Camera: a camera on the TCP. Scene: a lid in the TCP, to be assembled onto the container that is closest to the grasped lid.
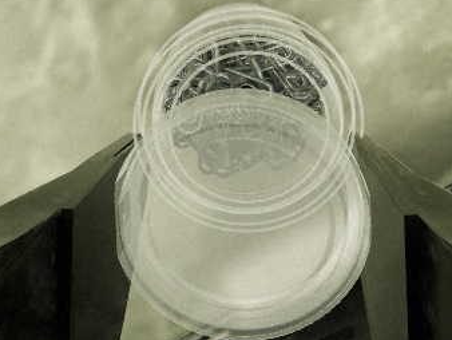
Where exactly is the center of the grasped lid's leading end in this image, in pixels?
(243, 205)
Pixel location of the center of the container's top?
(249, 131)
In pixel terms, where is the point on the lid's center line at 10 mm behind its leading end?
(240, 224)
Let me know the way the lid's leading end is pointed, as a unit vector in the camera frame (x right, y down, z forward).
[0.04, -0.24, 0.97]
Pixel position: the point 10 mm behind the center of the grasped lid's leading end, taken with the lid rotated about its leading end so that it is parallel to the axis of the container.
(245, 227)
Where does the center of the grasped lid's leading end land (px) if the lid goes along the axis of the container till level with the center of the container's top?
(241, 185)
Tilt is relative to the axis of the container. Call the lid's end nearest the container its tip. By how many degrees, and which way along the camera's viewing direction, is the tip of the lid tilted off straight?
5.1° away from the camera
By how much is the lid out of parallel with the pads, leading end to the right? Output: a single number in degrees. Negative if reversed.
+0.2
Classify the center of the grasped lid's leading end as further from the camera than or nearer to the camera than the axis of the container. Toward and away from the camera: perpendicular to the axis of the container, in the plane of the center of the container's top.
further
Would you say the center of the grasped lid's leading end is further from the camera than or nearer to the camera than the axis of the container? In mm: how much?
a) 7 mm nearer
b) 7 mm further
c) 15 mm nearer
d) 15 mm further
d
